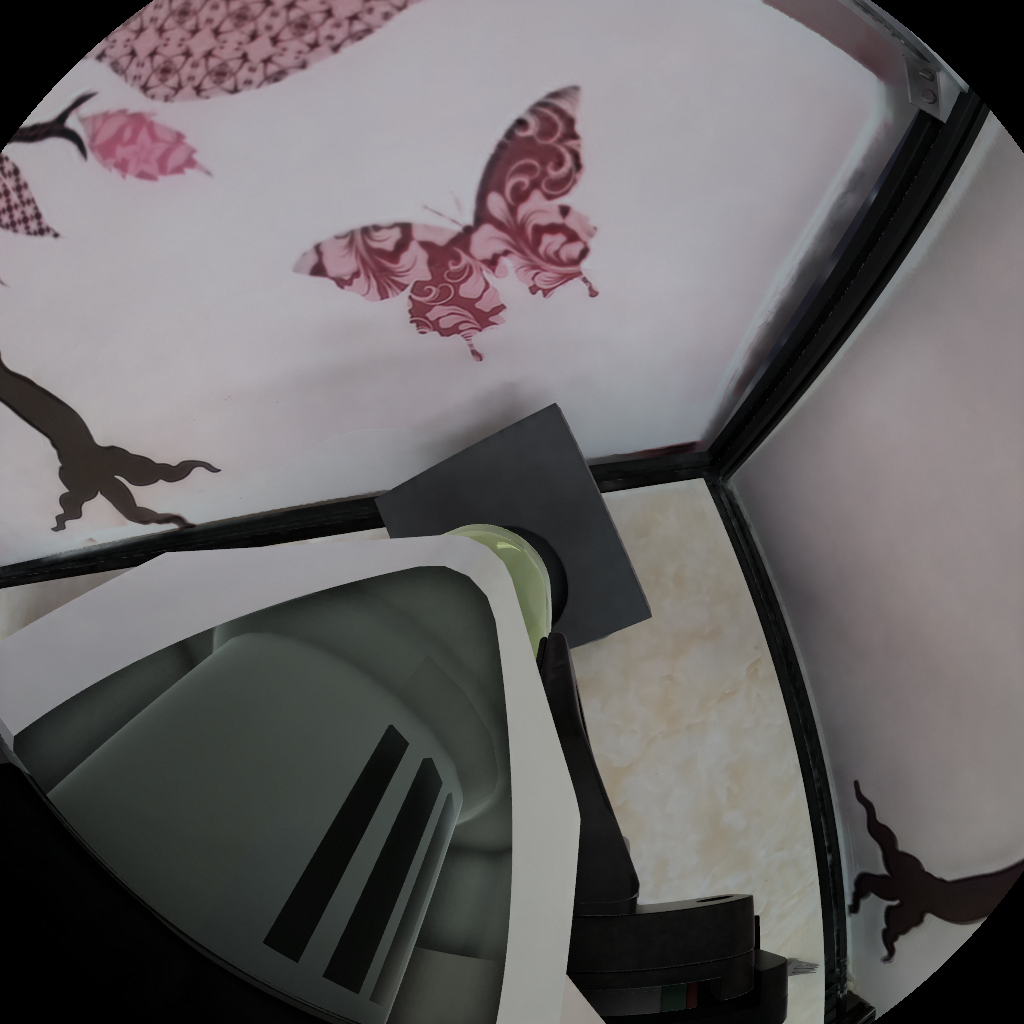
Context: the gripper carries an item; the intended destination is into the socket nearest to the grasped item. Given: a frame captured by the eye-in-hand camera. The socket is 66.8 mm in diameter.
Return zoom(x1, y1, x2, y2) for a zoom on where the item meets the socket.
zoom(370, 460, 600, 690)
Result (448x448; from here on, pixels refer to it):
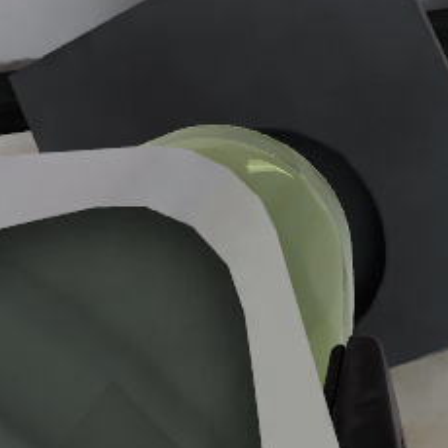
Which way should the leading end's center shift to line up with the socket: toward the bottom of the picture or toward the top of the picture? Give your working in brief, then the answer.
Leading end at x=228, y=242, socket at x=266, y=246
Gap along the axis ≈ 27.0 mm
Pushed straight in, it lands at x=258, y=220
Its miss has a component of 25.6 px toward the top of the picture
Scale that way ≈ 3.48 px/mm
Offset = 25.6 / 3.48 = 7.4 mm
So: Down
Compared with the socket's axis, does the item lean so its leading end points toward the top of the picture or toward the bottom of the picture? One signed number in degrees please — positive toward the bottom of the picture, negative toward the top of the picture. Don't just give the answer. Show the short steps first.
Leading end at x=228, y=242
10 mm back along its center line: x=216, y=260
If it were straight, that would be at x=215, y=251
The difference has a component of 8.3 px toward the bottom of the picture
At about 4.06 px/mm, that's 8.3 / 4.06 = 2.0 mm
Its rear end leans asin(2.0 / 10) = 12° that way, so its leading end points toward the top of the picture
So: -12
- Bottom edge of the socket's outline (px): x=266, y=358
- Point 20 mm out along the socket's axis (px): x=245, y=264
